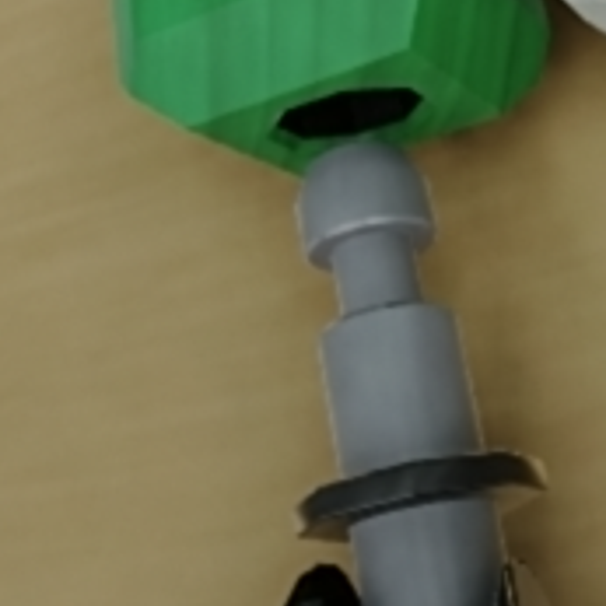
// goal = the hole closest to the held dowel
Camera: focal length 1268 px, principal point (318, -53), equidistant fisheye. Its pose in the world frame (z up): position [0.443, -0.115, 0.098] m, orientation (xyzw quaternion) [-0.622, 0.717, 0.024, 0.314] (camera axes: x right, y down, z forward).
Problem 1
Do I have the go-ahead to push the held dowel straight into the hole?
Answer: No. Tilt the held dowel's back end 8° further from the camera, pivoting on its leading end. Then slide it straight in.

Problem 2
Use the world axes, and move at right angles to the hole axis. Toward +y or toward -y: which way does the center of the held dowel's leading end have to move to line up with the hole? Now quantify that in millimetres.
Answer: 0.2 mm -y

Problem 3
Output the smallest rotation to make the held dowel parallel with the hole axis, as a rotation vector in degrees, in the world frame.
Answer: [1, -7, -3]

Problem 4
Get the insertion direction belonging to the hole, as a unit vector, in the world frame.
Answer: [0.99, 0.14, 0.03]

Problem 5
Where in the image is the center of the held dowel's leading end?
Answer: (355, 162)

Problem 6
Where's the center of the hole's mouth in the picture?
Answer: (349, 119)

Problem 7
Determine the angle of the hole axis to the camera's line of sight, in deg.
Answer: 71

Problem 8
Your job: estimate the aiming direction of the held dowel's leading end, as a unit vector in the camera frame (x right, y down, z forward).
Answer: [-0.15, -0.81, 0.57]

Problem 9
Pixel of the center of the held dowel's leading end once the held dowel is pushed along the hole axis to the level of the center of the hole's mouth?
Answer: (348, 120)

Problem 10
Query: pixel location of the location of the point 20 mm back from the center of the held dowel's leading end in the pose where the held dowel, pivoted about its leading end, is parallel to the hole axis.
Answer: (404, 423)
